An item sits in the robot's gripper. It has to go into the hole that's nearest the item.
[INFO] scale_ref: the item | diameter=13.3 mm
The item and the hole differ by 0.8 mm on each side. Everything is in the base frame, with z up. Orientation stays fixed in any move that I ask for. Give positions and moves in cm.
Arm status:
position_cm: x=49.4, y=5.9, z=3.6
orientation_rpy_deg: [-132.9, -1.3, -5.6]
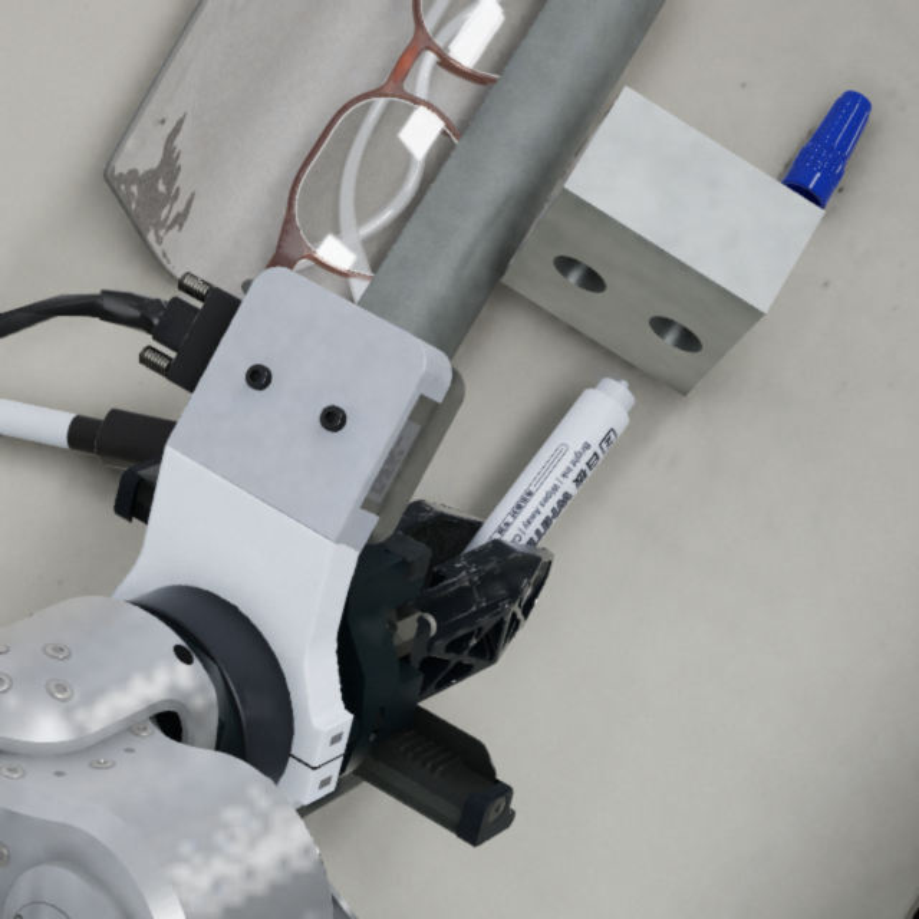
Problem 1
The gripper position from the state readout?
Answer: x=49.4, y=5.9, z=3.6
